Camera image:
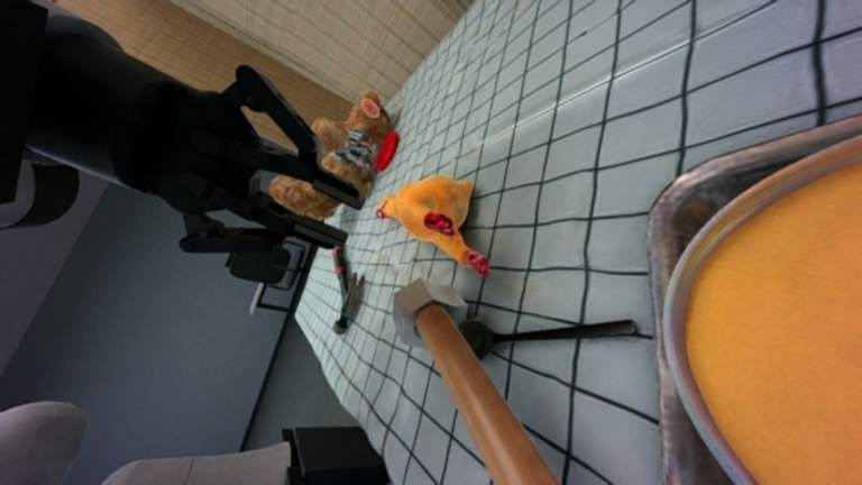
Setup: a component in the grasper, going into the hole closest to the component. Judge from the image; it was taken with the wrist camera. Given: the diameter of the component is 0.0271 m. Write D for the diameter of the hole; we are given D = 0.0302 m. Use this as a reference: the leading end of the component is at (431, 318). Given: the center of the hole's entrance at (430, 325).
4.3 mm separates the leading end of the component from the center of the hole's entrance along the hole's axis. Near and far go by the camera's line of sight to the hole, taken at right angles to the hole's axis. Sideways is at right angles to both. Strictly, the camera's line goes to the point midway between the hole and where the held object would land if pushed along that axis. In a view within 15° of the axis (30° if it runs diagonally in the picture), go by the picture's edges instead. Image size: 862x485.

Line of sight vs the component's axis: 46.2 deg
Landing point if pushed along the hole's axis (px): (429, 315)

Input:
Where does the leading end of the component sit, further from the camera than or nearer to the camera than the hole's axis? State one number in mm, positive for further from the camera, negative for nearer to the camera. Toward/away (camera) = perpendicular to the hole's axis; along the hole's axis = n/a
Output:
-11.7

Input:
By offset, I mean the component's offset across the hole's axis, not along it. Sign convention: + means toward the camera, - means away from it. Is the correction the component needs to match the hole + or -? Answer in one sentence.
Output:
The correction is -.
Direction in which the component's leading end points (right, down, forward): [-0.37, -0.41, 0.83]
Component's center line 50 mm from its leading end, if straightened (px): (457, 364)
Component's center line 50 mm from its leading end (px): (458, 365)

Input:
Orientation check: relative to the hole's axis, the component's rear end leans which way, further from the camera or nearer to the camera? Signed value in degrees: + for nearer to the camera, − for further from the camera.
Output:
-0.9

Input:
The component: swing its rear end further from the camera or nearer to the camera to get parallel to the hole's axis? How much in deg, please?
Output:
Nearer, 0.9 deg
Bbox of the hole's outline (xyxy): [413, 311, 446, 339]
